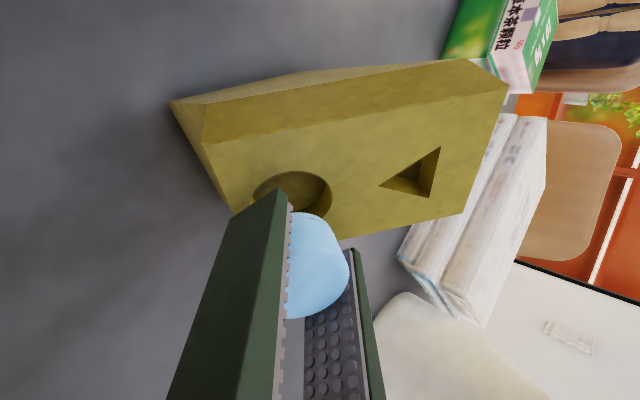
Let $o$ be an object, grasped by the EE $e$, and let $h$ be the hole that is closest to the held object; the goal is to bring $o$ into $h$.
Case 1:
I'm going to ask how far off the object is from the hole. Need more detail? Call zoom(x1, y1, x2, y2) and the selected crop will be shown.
zoom(200, 130, 400, 330)
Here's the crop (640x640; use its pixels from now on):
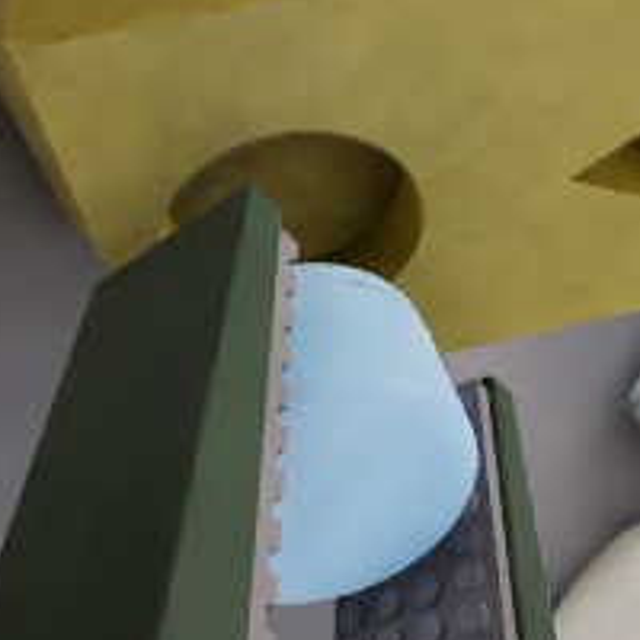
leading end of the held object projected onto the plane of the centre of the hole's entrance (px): (277, 270)
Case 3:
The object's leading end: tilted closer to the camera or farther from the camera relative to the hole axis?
farther
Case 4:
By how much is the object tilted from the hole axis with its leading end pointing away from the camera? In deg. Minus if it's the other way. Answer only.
11
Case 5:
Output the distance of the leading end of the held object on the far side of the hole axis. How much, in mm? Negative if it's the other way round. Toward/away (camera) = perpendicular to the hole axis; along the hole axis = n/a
5.4
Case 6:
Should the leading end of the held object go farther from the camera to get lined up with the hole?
no
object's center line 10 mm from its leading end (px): (313, 439)
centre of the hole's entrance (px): (295, 236)
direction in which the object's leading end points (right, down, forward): [-0.27, -0.52, 0.81]
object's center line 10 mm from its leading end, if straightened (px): (307, 452)
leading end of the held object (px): (294, 377)
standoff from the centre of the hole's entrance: 16.9 mm
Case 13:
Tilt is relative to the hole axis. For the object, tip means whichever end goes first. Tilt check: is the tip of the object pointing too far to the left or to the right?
left
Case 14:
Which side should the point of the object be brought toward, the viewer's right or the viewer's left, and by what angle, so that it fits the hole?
The viewer's right, 5°
